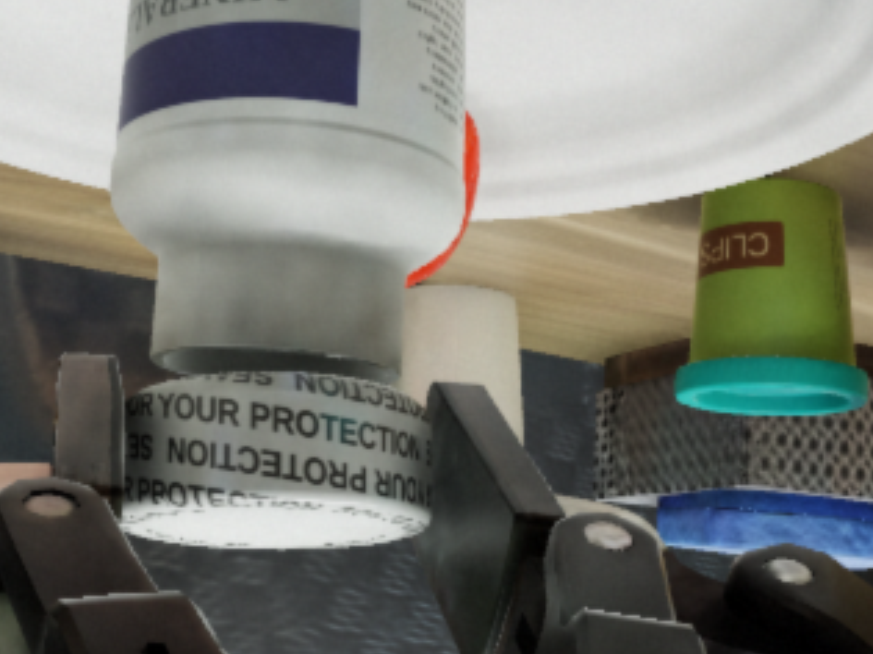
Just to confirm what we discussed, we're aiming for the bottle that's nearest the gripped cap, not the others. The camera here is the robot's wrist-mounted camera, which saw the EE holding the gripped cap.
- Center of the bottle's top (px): (275, 369)
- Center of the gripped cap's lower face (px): (271, 408)
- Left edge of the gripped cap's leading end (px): (116, 406)
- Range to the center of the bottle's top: 17.5 cm
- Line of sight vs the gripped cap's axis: 77°
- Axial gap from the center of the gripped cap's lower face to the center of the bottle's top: 5.2 mm
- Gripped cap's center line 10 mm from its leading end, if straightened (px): (265, 487)
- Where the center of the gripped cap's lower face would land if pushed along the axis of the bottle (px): (275, 366)

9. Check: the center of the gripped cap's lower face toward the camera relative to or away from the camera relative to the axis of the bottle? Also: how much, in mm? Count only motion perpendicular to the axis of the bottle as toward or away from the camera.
Hard to tell from this view: probably between 8.0 mm toward and 2.0 mm away. A closer look or another angle would help.

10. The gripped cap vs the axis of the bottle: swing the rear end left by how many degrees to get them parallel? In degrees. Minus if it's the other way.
4

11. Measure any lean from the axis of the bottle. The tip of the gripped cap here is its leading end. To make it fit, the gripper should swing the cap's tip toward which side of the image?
Right

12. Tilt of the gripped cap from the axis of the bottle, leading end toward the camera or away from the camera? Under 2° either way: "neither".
Away

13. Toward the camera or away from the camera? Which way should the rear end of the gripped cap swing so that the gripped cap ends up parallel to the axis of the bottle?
Away
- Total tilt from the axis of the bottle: 7°
